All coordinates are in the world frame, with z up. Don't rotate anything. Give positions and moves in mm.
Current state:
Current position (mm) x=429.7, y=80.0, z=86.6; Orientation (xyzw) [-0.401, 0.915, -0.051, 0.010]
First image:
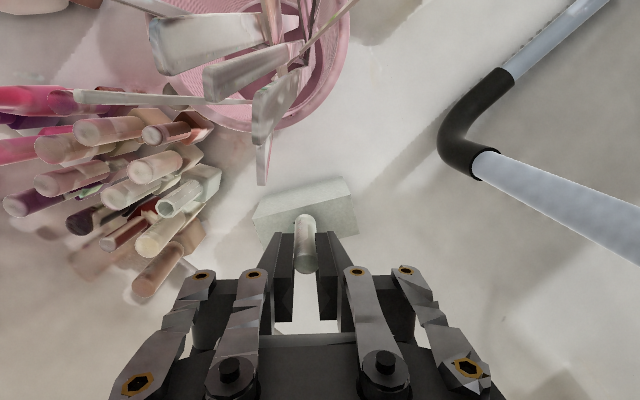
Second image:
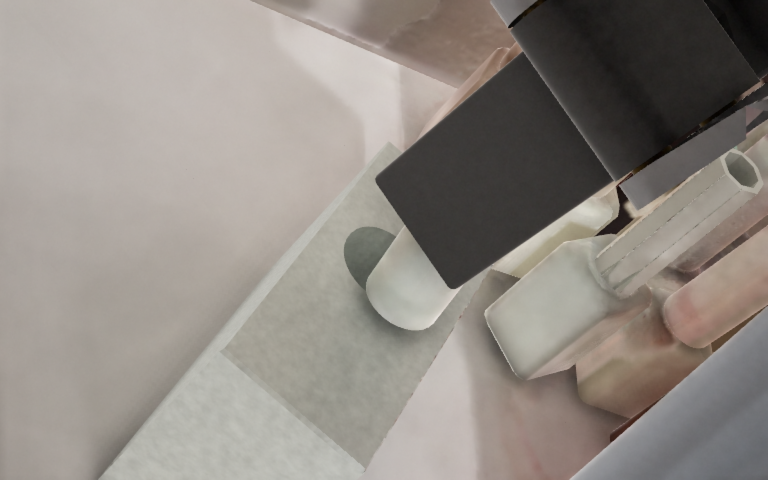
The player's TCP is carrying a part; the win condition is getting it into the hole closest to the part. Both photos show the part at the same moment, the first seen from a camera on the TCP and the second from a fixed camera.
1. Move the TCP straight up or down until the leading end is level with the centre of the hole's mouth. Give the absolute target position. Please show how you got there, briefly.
Now at x=429.7, y=80.0, z=86.6
Move by x=0.0, y=0.0, z=-1.0
x: 429.7 + 0.0 = 429.7
y: 80.0 + 0.0 = 80.0
z: 86.6 - 1.0 = 85.6
=> x=429.7, y=80.0, z=85.6
